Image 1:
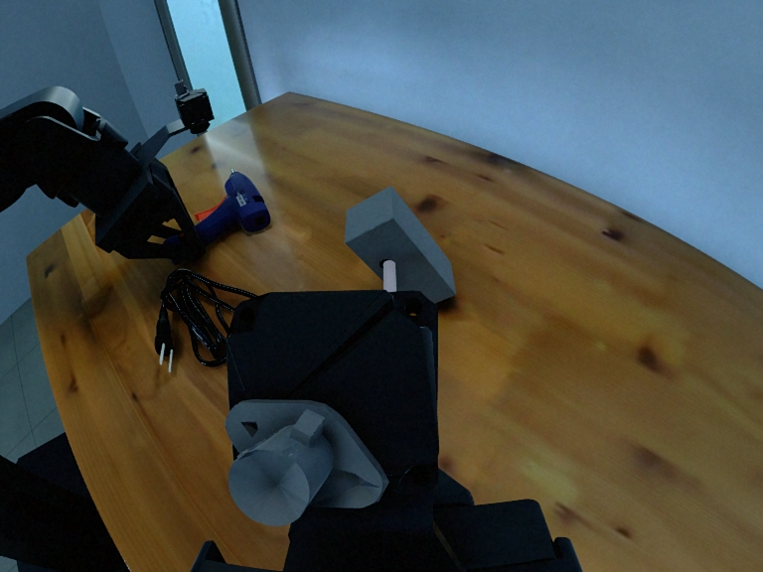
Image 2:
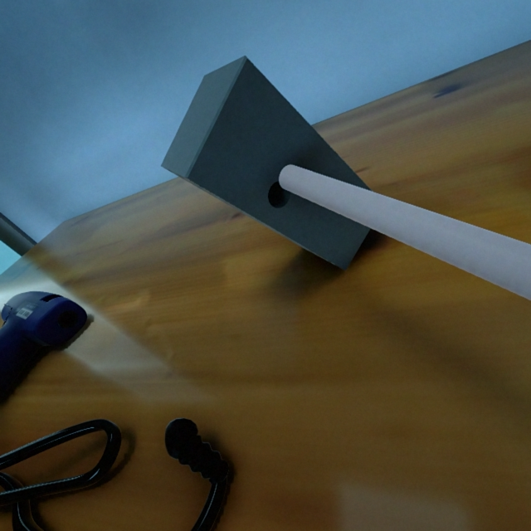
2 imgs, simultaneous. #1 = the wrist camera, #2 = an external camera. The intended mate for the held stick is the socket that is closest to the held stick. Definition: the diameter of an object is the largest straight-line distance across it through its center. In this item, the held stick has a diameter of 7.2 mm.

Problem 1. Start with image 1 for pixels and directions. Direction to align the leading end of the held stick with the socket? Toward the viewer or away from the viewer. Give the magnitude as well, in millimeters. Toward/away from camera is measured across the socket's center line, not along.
Away, 6.2 mm
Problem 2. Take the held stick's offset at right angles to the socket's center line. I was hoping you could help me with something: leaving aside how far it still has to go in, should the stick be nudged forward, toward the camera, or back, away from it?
back
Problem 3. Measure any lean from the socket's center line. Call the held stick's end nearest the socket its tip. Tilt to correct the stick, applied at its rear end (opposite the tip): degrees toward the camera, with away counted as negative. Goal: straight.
7°
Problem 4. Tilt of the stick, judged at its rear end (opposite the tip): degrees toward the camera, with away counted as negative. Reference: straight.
-7°
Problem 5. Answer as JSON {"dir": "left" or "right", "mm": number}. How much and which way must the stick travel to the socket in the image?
{"dir": "left", "mm": 1.7}
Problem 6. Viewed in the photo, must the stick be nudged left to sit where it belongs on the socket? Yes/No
Yes
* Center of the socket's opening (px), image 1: (386,264)
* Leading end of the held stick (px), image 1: (389,263)
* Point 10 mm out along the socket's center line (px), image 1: (386,276)
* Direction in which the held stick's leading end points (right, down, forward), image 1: [-0.01, -0.82, 0.57]
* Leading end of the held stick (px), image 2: (287,176)
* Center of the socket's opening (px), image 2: (279,194)
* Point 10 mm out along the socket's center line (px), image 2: (297,200)
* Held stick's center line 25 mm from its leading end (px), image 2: (351,202)
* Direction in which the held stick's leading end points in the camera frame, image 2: [-0.54, -0.47, 0.70]
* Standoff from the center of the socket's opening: 5.7 mm
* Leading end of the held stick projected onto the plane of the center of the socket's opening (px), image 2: (277,174)
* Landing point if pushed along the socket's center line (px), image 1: (389,257)
